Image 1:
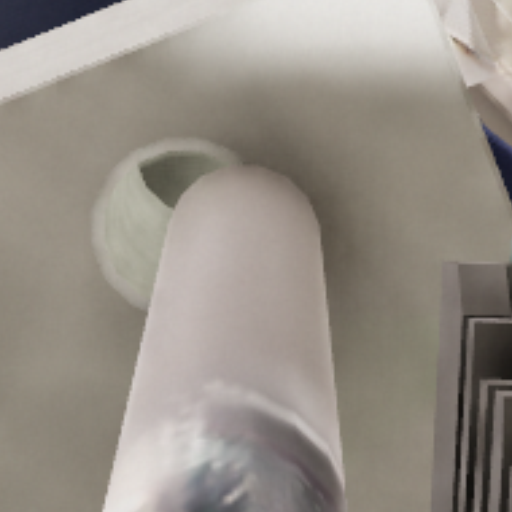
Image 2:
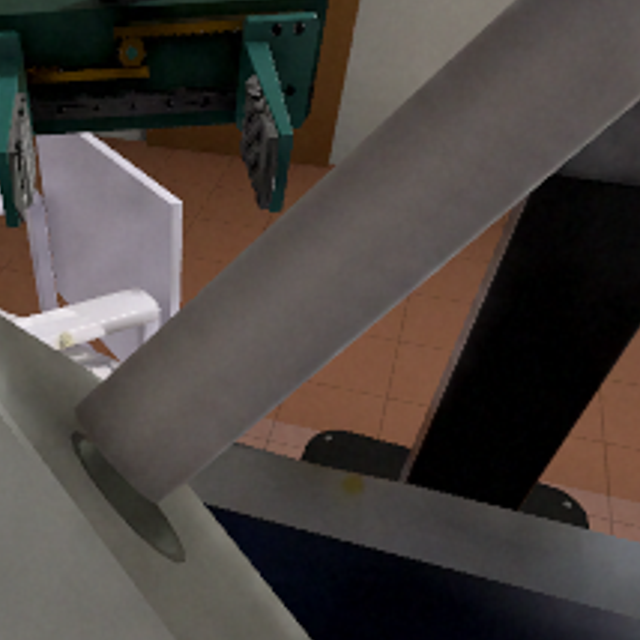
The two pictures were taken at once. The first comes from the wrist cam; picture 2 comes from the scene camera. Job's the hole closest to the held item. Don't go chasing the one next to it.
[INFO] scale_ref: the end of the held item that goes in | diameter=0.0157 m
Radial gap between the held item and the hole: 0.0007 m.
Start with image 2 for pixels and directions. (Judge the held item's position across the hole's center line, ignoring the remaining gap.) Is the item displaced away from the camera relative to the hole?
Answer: Yes
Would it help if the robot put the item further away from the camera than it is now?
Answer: No
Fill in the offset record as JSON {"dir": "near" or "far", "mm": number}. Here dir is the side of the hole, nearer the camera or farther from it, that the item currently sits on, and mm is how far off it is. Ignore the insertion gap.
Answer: {"dir": "far", "mm": 4.3}
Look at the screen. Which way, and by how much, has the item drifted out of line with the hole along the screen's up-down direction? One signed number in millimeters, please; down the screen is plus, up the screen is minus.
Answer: -4.6 mm
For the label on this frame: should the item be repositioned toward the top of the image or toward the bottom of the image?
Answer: Bottom
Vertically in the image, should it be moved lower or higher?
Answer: Lower
